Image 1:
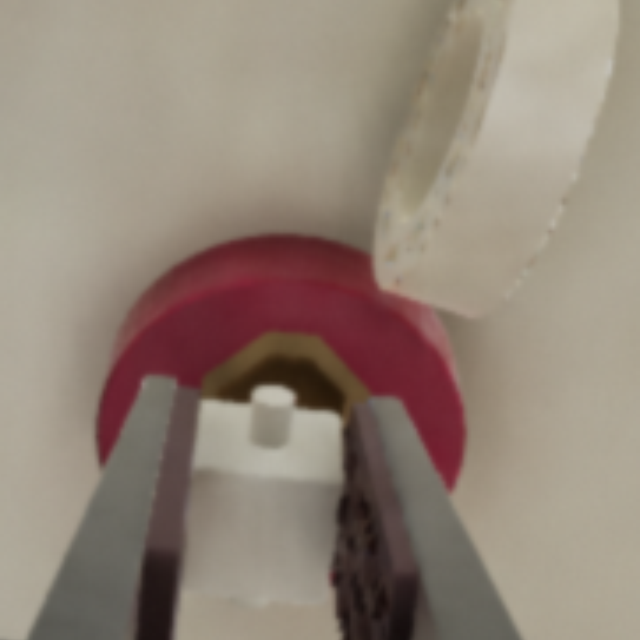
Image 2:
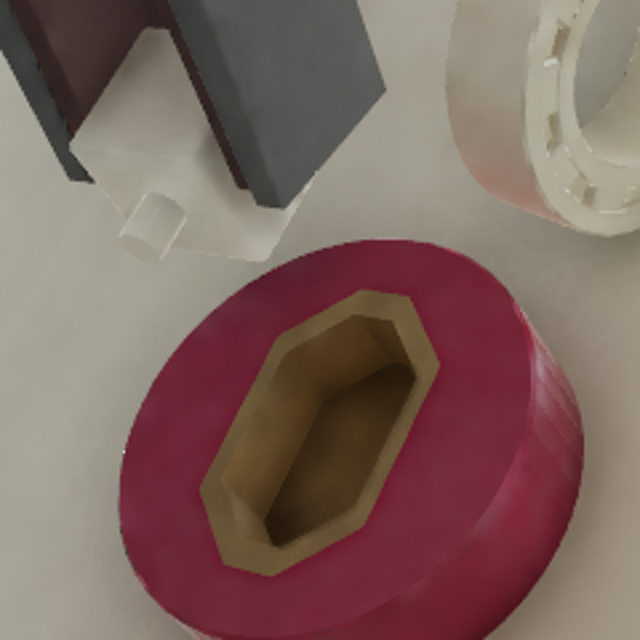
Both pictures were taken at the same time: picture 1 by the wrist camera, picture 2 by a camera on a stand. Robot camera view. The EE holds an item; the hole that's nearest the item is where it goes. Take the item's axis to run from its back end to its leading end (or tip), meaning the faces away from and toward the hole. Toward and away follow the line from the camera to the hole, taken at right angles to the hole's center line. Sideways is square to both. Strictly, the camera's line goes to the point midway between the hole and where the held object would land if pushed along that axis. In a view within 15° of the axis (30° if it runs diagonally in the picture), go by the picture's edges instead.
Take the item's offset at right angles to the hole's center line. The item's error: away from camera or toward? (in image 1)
Toward the camera.

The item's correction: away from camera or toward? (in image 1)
Away from the camera.

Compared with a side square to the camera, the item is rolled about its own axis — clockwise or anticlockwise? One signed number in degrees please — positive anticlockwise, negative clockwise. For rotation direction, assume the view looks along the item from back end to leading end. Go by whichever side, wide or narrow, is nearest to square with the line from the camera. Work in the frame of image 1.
-4.1

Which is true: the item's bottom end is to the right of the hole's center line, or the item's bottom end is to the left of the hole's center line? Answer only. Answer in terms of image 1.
Left

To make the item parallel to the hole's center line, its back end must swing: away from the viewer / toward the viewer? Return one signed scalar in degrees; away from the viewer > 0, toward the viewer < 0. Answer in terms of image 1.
2.8

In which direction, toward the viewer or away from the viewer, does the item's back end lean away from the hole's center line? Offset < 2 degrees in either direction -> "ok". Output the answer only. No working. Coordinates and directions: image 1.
Toward
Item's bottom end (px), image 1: (262, 464)
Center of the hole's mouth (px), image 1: (278, 447)
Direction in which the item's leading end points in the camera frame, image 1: [0.09, -0.54, 0.84]
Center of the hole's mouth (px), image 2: (318, 427)
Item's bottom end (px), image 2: (241, 194)
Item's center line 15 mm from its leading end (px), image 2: (175, 103)
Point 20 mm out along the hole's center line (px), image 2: (234, 330)
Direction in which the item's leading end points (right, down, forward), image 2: [0.40, 0.62, 0.67]
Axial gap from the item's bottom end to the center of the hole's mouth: 0.026 m
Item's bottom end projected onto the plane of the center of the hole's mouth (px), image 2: (345, 324)
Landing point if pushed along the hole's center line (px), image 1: (265, 363)
